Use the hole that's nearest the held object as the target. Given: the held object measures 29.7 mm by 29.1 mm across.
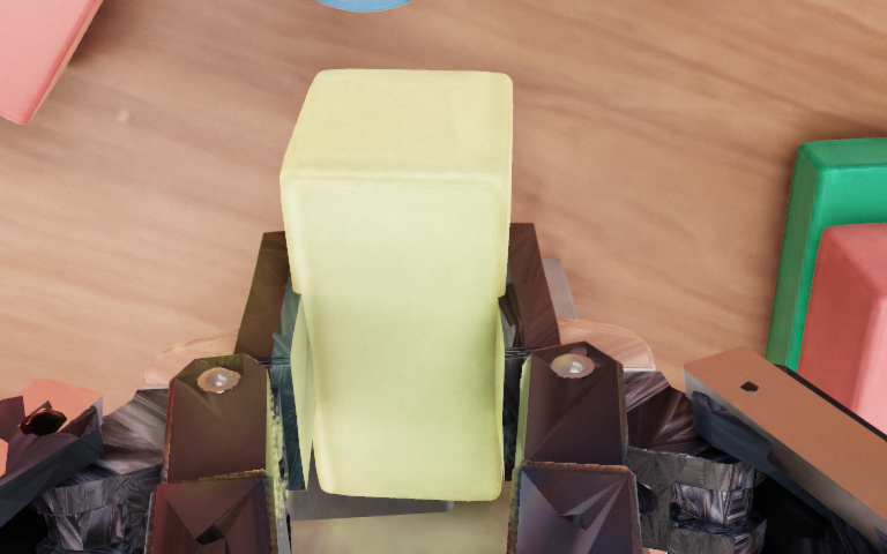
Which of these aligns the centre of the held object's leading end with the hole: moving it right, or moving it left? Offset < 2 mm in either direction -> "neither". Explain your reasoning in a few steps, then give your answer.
Leading end at (417, 434), hole at (361, 454)
Gap along the axis ≈ 3.7 mm
Pushed straight in, it lands at (418, 451)
Its miss has a component of 57.2 px right
Scale that way ≈ 5.88 px/mm
Offset = 57.2 / 5.88 = 9.7 mm
Answer: Left
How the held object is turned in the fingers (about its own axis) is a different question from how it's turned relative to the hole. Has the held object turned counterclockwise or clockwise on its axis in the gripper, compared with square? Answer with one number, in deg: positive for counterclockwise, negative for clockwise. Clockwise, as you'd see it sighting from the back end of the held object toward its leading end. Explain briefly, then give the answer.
Across its leading end, its midline runs from (332, 431) to (504, 438)
Square in the fingers, that would run from (331, 438) to (504, 431)
So it's rolled about 6° clockwise
Answer: -6
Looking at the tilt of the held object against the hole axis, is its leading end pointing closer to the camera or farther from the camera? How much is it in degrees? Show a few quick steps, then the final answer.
If it were straight, the held object would be seen about 51° from end-on
It's seen about 44° from end-on
Its back end leans 51 - 44 = 7° closer to the camera, so its leading end points farther from the camera
Answer: 7° farther
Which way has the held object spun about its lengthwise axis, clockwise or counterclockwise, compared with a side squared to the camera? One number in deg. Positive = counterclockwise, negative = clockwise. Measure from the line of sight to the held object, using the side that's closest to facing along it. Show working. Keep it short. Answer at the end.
Across its leading end, its midline runs from (332, 431) to (504, 438)
Square to the camera, that would run from (331, 439) to (503, 430)
So it's rolled about 7° clockwise
Answer: -7
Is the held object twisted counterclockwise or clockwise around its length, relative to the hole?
Clockwise
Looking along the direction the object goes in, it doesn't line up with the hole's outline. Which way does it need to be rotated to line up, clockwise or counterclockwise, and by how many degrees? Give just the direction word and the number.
counterclockwise 8
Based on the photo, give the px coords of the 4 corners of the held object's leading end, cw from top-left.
(345, 372), (506, 378), (501, 506), (317, 498)
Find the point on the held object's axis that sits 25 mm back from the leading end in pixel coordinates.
(412, 320)
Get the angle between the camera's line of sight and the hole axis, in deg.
50
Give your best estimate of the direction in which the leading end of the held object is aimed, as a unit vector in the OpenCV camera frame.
[0.02, 0.79, 0.61]
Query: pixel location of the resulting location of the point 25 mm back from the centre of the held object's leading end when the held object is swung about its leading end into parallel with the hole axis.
(411, 310)
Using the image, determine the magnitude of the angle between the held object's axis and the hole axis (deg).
7
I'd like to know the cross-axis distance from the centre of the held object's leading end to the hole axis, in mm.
9.7
